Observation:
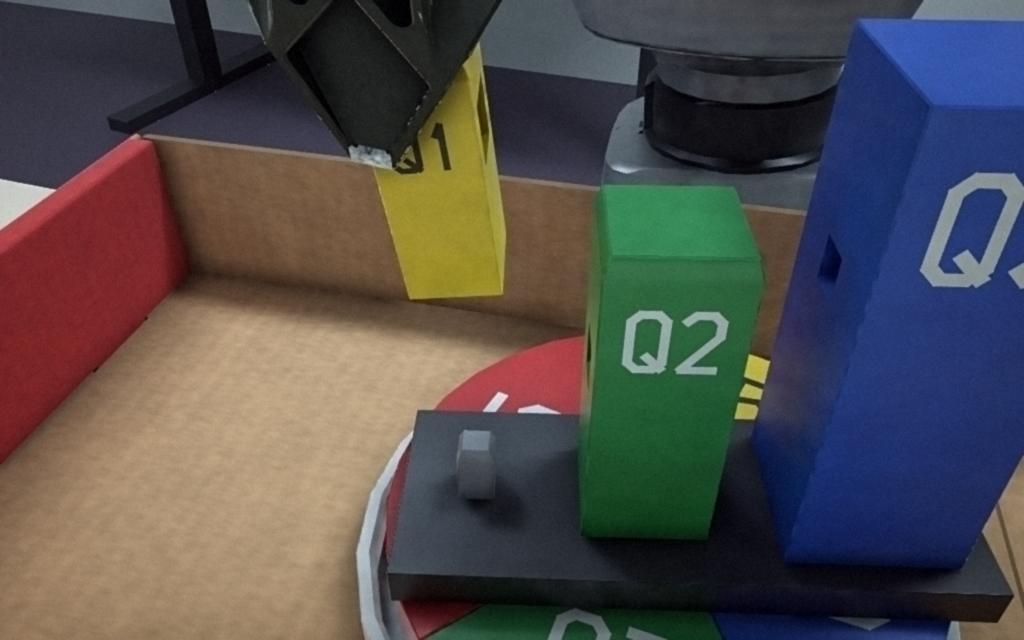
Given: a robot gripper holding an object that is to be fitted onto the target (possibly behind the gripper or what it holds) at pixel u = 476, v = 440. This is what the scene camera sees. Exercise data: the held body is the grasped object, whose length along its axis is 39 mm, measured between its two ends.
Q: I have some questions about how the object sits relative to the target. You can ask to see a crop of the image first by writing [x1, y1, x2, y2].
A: [240, 0, 770, 530]
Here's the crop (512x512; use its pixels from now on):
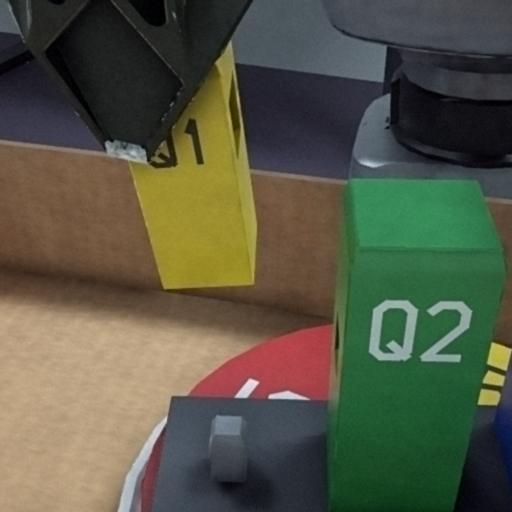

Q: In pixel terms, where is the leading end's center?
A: (212, 256)

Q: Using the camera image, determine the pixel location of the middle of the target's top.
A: (228, 425)

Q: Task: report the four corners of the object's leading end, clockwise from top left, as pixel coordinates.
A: (173, 229), (257, 225), (253, 286), (163, 290)

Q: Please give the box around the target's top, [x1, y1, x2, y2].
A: [210, 413, 244, 437]

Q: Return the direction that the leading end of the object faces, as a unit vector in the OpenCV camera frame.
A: [0.10, 0.68, 0.73]

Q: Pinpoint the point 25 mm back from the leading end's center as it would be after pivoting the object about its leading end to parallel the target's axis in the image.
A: (204, 108)

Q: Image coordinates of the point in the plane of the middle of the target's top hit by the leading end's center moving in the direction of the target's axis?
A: (219, 415)

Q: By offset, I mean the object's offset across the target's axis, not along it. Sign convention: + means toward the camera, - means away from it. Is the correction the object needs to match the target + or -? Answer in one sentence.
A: The correction is +.

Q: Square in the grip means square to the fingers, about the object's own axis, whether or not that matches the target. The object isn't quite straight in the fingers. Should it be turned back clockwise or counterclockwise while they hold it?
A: It should be turned back clockwise, 9 degrees.

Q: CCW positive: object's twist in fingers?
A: +9°

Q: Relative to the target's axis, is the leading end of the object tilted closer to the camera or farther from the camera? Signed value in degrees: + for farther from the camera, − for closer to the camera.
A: 9

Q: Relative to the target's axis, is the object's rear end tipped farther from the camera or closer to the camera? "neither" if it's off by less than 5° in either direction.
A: closer

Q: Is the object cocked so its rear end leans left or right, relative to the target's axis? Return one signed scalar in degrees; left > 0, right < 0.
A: 6

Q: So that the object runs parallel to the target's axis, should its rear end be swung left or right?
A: right
